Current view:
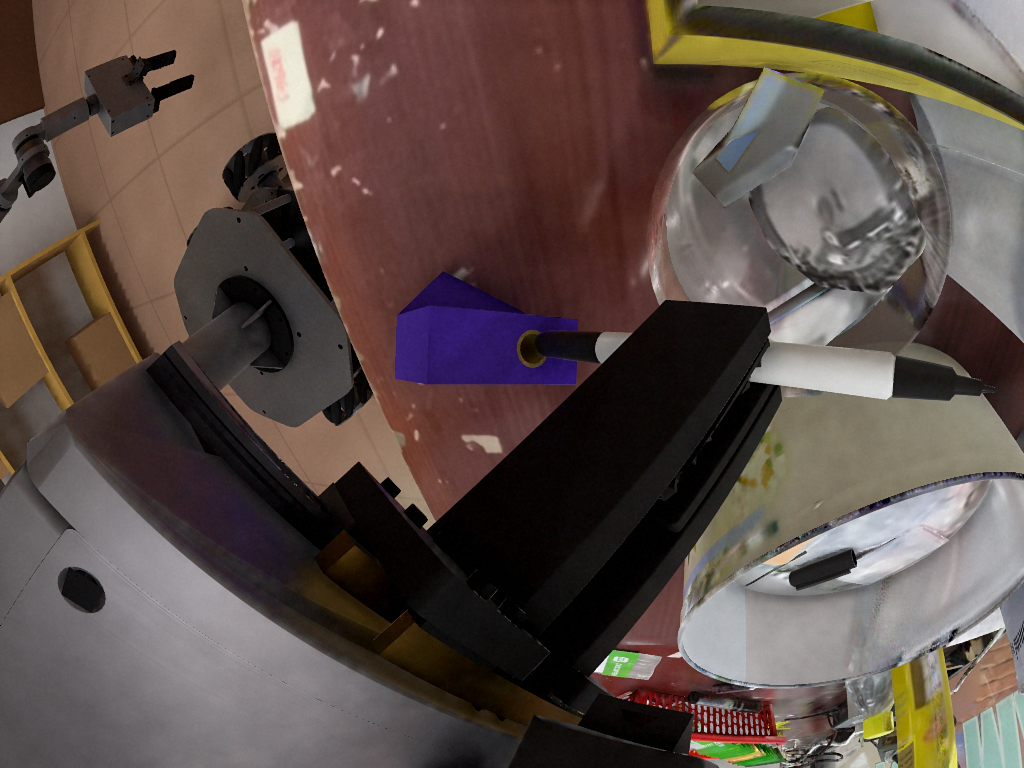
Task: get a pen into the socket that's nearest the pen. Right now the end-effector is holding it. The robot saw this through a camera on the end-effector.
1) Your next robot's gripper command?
Swing the pen's back end 4° toward the top of the picture and 7° to the near side, pivoting on its leading end. Shift the pen 2 mm toward the bottom of the picture and 3 mm to the near side. Then push it straight in.
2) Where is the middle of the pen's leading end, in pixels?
(540,343)
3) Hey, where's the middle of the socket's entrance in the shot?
(533,348)
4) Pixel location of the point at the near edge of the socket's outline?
(520,349)
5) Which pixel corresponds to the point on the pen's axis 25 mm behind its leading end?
(595,347)
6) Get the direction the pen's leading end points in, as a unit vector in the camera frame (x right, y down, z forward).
[-0.62, -0.11, 0.78]
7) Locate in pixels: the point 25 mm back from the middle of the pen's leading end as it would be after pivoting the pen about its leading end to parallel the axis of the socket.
(588,341)
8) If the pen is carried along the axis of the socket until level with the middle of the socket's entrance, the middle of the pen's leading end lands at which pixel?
(539,343)
